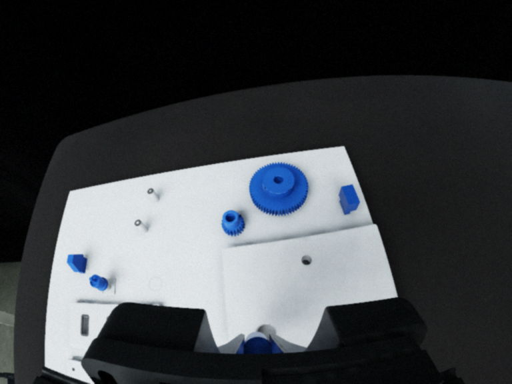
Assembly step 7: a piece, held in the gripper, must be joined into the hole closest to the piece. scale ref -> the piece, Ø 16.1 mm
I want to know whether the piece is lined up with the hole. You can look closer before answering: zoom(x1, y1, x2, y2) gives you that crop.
zoom(200, 284, 300, 384)
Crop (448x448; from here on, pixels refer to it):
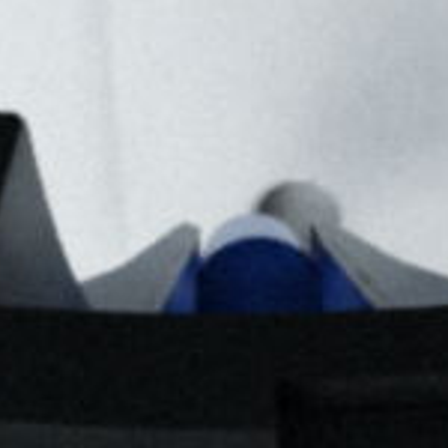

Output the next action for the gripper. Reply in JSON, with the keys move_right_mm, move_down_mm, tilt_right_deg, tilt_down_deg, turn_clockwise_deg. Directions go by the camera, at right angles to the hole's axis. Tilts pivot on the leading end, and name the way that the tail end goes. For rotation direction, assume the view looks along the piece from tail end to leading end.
{"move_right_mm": 5.4, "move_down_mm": -7.3, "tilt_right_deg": -6, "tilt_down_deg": -5, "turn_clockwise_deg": 0}

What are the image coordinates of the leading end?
(252, 260)

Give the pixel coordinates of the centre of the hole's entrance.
(294, 220)

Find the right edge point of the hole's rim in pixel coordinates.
(341, 219)

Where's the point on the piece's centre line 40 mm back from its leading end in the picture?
(257, 290)

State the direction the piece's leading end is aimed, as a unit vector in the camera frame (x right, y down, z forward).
[-0.01, 0.46, 0.89]

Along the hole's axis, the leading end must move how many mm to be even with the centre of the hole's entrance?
Unclear when looking along the axis: probably 19 to 42 mm. A look from the side would settle it.

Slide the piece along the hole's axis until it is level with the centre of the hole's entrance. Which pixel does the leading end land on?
(265, 258)
